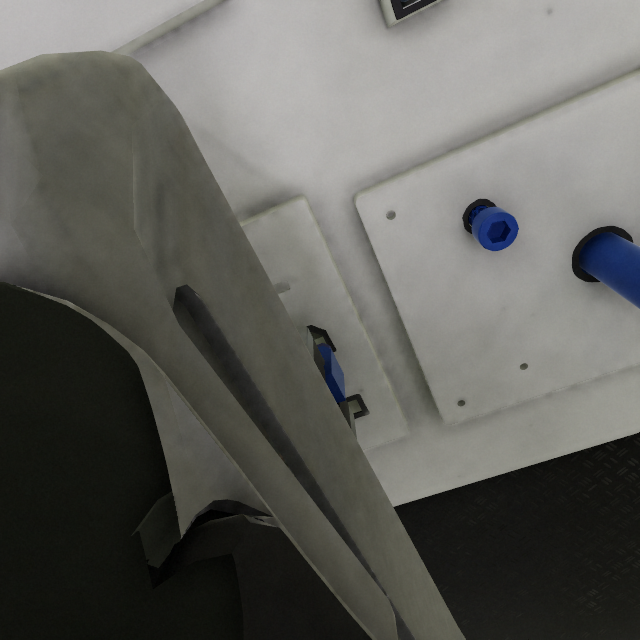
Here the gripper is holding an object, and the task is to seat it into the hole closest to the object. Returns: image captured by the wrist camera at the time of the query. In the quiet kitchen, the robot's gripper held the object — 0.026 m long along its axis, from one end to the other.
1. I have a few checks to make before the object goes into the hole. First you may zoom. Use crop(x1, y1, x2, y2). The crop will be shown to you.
crop(270, 280, 380, 390)
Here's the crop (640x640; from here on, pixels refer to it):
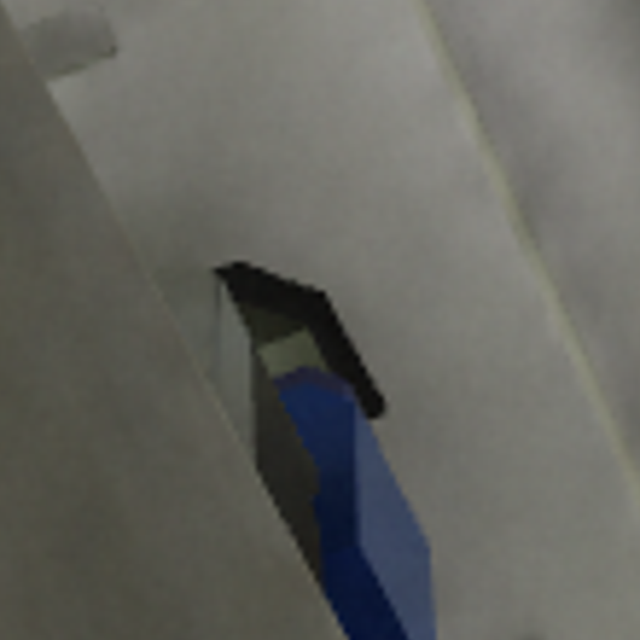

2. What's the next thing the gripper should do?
Shift the object 3.6 mm left and 1.9 mm away from the camera. Then slide it straight in.
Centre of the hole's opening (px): x=192, y=386
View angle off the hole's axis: 30°
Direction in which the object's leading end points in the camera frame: [0.01, -0.46, 0.89]
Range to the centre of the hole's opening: 18.9 cm
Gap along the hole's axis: 10.6 mm
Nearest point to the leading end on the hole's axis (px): x=187, y=467
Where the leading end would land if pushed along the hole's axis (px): x=245, y=365
